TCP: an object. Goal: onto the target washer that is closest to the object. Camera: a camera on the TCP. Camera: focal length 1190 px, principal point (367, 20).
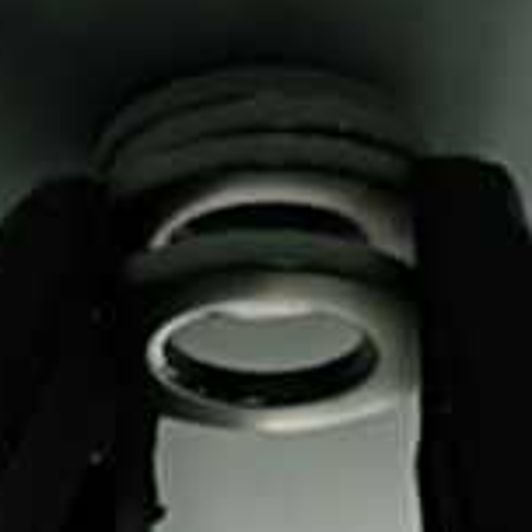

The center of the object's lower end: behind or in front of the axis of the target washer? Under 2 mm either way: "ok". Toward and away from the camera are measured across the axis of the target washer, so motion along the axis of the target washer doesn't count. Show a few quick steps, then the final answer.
Leading end at (266, 324), target washer at (265, 252)
Gap along the axis ≈ 4.7 mm
Pushed straight on, it lands at (264, 246)
Its miss has a component of 5.1 px toward the viewer
Scale that way ≈ 7.97 px/mm
Offset = 5.1 / 7.97 = 0.6 mm
Final answer: ok

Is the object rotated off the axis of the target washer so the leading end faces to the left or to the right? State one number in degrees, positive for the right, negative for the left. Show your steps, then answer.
Leading end at (266, 324)
10 mm back along its center line: (261, 512)
If it were straight, that would be at (270, 517)
The difference has a component of 8.7 px to the left
At about 20.51 px/mm, that's 8.7 / 20.51 = 0.4 mm
Its tail end leans asin(0.4 / 10) = 2° that way, so its leading end points to the right
Final answer: 2

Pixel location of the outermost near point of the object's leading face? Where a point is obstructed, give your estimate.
(265, 226)

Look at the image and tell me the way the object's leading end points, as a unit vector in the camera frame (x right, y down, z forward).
[-0.03, -0.74, 0.67]

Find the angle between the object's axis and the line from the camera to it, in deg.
62

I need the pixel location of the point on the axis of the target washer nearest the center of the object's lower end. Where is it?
(267, 329)

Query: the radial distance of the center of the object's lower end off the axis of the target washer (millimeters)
0.6
